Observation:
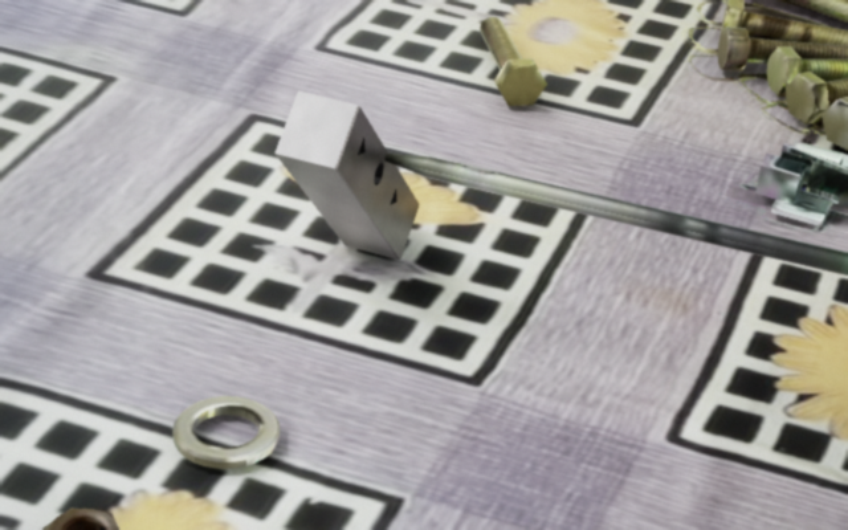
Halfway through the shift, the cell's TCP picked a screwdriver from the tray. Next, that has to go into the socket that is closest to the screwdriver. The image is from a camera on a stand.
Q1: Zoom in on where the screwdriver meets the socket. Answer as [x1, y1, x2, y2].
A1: [340, 80, 480, 220]
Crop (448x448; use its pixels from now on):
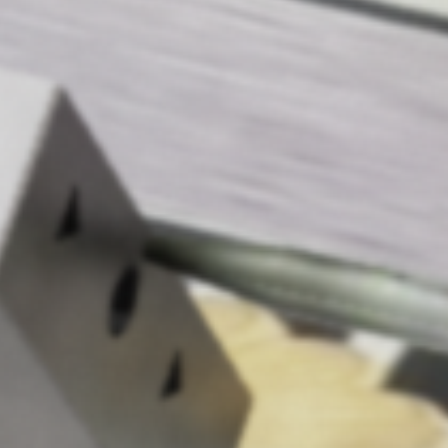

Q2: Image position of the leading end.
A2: (148, 248)

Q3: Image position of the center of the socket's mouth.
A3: (123, 301)

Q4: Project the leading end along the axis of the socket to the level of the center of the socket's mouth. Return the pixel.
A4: (141, 246)

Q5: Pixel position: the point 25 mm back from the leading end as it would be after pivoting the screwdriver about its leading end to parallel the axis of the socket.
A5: (394, 308)

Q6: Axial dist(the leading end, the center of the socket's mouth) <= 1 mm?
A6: Yes

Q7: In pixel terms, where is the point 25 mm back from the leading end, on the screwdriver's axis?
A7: (384, 304)

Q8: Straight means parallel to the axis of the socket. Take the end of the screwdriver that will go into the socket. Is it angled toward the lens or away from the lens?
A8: Away from the lens

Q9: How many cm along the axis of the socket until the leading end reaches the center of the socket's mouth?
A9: 0.07 cm

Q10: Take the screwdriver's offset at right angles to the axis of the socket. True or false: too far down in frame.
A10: False

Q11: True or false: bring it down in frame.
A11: True

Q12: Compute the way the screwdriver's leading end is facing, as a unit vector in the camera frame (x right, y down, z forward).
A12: [-0.89, -0.23, 0.40]

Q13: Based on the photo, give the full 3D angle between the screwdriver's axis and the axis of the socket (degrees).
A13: 7°
